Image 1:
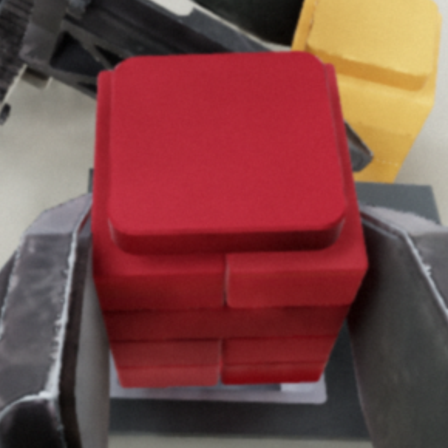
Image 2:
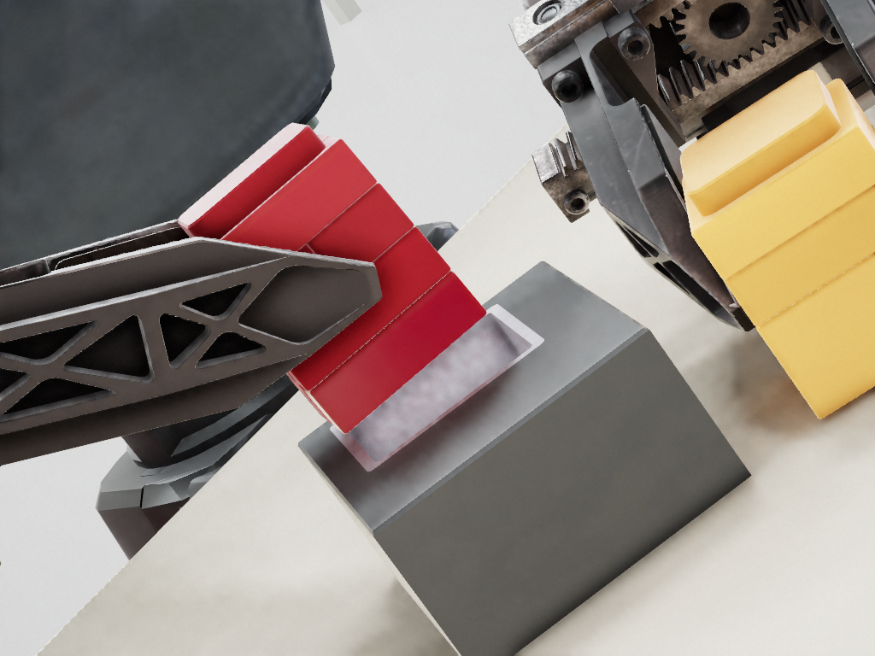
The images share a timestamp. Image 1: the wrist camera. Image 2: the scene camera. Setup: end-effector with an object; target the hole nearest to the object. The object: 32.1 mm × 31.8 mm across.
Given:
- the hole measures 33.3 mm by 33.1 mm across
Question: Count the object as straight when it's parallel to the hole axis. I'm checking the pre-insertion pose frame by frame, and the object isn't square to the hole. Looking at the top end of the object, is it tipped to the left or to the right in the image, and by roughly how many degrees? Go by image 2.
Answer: To the left, about 4°
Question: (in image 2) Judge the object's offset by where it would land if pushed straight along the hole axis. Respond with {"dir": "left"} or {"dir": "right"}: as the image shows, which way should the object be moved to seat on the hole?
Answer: {"dir": "right"}
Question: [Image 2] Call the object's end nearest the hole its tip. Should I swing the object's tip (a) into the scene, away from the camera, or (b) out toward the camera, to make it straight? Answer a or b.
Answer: a
